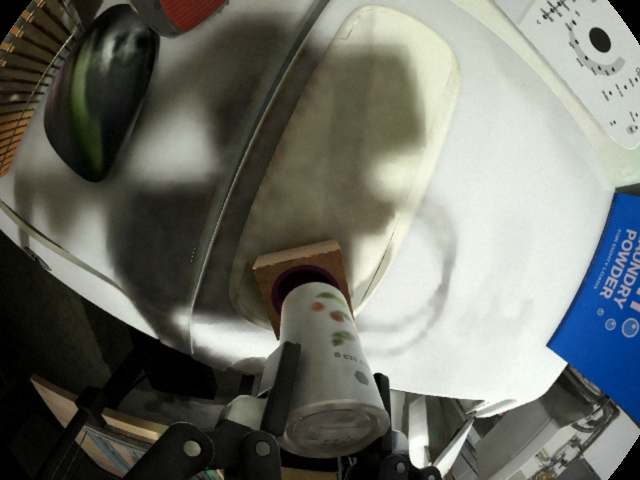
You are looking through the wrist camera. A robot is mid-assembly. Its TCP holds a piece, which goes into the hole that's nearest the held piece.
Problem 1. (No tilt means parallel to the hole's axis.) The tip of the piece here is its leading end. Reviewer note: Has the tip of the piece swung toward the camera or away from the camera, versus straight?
The tip has swung 3° toward the camera.

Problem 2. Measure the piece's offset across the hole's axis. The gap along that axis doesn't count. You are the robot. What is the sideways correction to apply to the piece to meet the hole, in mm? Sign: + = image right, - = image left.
-5.4 mm

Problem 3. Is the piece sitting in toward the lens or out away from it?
in

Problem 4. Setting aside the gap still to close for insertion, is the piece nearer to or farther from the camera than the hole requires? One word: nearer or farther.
nearer

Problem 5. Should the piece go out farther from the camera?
Yes
